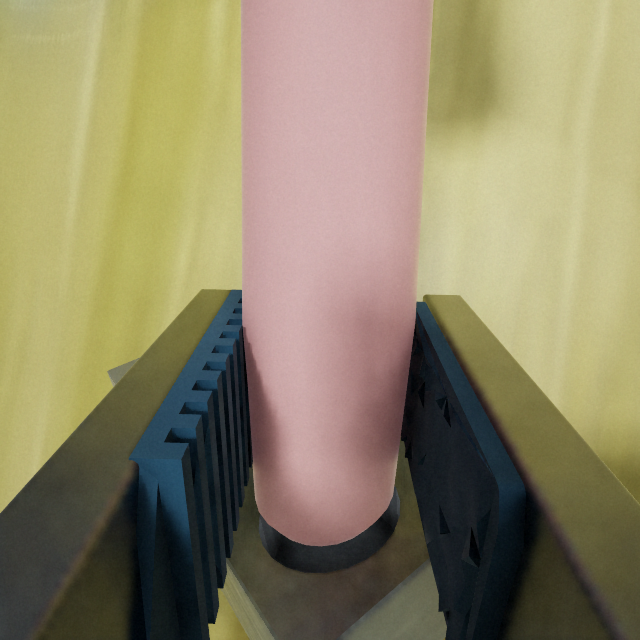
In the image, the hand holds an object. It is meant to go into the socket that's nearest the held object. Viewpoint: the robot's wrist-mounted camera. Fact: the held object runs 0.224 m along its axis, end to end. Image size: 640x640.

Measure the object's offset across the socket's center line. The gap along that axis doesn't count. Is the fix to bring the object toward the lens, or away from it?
Away from the lens, 1.8 mm.
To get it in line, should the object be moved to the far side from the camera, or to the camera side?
To the far side from the camera, 1.8 mm.
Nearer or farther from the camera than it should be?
nearer
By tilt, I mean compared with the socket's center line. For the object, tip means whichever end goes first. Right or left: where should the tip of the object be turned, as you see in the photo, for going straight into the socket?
right
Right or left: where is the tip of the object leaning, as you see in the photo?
left
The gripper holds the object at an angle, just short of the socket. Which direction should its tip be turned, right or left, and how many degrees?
Right, 6.9 degrees
